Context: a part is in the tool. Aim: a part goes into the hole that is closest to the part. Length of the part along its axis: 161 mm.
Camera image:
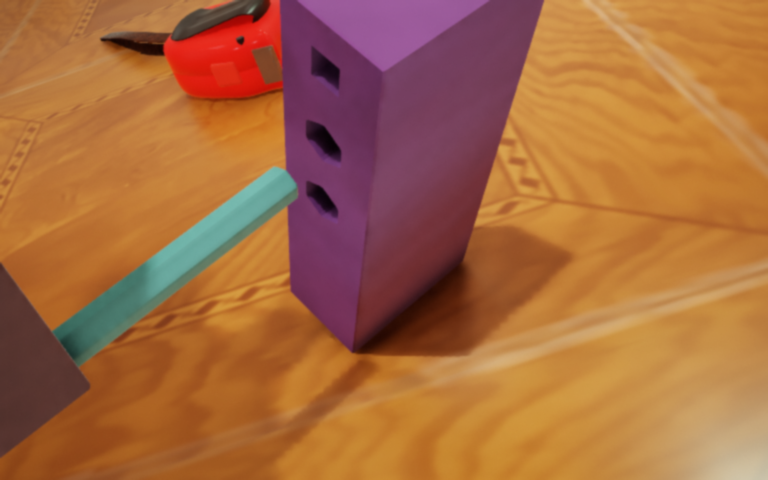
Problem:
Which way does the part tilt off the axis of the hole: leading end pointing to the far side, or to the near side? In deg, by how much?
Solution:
0.4° to the near side
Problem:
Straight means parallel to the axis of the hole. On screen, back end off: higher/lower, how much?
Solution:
Lower, 1.9°
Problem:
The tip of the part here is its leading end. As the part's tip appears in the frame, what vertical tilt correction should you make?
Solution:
Tip tilted down
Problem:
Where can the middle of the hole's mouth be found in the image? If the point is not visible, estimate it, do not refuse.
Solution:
(323, 143)
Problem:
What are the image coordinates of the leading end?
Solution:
(287, 181)
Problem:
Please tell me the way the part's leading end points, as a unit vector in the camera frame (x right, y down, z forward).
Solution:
[0.70, -0.59, 0.40]
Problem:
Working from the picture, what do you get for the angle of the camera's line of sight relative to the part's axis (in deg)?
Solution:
69.1
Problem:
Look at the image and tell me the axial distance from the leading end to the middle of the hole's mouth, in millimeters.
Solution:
12.5
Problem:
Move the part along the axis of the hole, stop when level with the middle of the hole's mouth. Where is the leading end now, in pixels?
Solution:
(328, 152)
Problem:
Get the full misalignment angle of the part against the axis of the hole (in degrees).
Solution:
2.0
